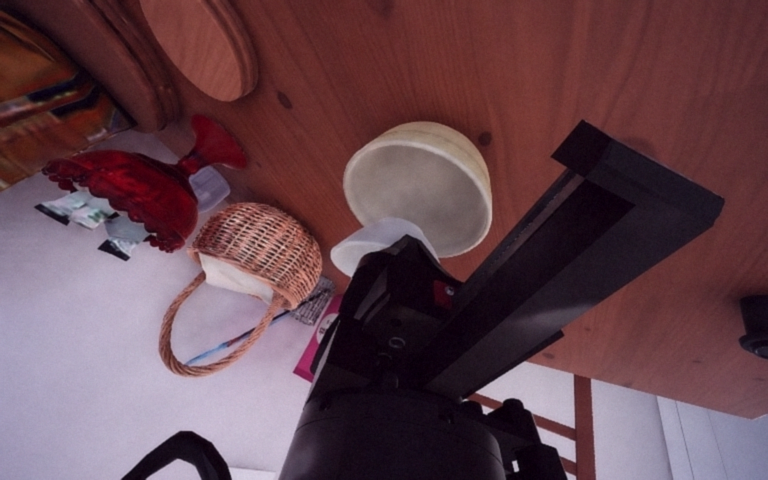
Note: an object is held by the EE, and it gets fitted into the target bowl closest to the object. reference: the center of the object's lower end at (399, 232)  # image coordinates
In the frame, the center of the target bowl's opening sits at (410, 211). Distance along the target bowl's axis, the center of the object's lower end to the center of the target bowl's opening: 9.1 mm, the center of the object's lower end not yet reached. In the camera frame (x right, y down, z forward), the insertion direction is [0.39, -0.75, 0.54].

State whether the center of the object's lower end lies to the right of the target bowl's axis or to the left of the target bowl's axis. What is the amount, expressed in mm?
0.4 mm left
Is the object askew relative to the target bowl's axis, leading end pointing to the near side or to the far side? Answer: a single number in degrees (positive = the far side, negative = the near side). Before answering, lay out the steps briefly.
If it were straight, the object would be seen about 54° from end-on
It's seen about 59° from end-on
Its back end leans 59 - 54 = 5° to the far side, so its leading end points to the near side
So: -5
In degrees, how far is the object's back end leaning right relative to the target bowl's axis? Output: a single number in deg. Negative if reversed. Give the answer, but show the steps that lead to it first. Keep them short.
Leading end at (399, 232)
10 mm back along its center line: (396, 242)
If it were straight, that would be at (394, 241)
The difference has a component of 1.7 px right
At about 1.26 px/mm, that's 1.7 / 1.26 = 1.3 mm
Its back end leans asin(1.3 / 10) = 7° that way, so its leading end points left
So: 7
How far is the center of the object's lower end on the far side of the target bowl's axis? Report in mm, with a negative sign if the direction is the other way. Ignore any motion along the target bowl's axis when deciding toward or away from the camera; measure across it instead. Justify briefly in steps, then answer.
Leading end at (399, 232), target bowl at (410, 211)
Gap along the axis ≈ 9.1 mm
Pushed straight in, it lands at (403, 224)
Its miss has a component of 14.5 px to the far side
Scale that way ≈ 0.8 px/mm
Offset = 14.5 / 0.8 = 18.1 mm
So: 18.1
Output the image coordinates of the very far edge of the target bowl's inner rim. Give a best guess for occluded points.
(393, 245)
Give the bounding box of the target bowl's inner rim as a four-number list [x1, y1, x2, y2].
[346, 145, 486, 256]
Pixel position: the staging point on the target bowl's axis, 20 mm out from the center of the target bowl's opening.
(400, 230)
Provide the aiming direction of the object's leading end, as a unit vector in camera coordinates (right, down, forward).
[0.28, -0.84, 0.47]
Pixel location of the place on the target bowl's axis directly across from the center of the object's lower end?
(406, 219)
